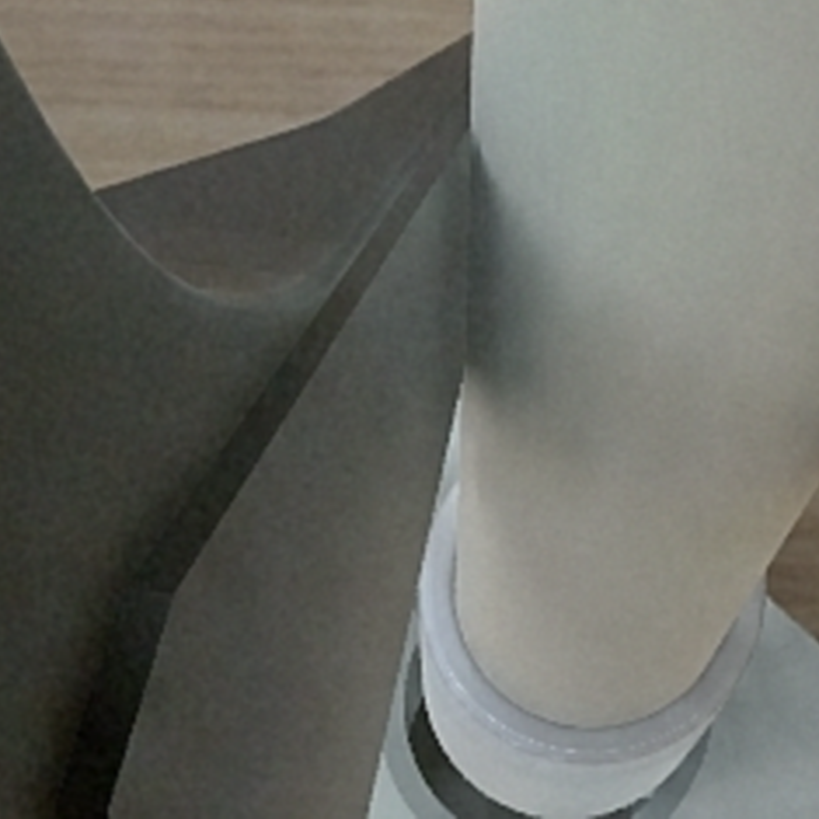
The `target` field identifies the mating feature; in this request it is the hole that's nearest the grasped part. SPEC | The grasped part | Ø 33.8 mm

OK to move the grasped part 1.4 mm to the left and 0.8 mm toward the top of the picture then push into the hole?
Not yet. Tilt the grasped part's top 2° toward the top of the picture, pivoting on its bottom. Then make that move, and guide it straight in.
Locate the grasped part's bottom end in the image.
x=569, y=663
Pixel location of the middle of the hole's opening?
x=547, y=695
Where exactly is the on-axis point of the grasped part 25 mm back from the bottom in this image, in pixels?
x=583, y=618
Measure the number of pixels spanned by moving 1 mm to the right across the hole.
8.0
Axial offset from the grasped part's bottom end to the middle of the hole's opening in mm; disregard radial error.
Can't tell exactly from nearly end-on: probably 5 to 33 mm. A side view would help.
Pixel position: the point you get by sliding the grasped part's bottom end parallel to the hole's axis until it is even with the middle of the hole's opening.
x=559, y=701
